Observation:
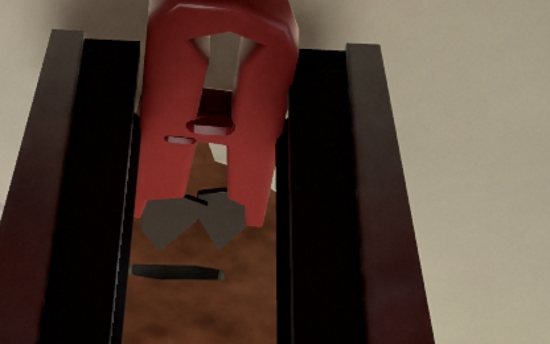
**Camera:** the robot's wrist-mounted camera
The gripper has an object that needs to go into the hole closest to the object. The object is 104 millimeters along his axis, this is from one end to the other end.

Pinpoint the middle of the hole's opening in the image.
(176, 272)
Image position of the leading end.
(188, 249)
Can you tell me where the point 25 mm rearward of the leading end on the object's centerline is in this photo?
(195, 211)
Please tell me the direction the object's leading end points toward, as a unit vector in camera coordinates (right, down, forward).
[-0.01, 0.42, 0.91]
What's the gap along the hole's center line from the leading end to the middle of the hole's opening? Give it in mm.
17.6 mm
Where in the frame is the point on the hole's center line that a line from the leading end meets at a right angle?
(183, 226)
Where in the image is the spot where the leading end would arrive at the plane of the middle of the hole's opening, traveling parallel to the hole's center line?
(181, 294)
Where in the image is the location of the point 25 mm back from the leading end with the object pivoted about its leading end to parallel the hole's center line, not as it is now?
(201, 173)
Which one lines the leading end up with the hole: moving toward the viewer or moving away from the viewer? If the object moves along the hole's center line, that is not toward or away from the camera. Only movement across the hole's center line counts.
away
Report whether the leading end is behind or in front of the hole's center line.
in front
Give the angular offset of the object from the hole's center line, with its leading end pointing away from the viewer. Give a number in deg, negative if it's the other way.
19
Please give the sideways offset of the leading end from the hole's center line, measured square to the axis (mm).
5.7
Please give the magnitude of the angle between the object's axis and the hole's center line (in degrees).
19
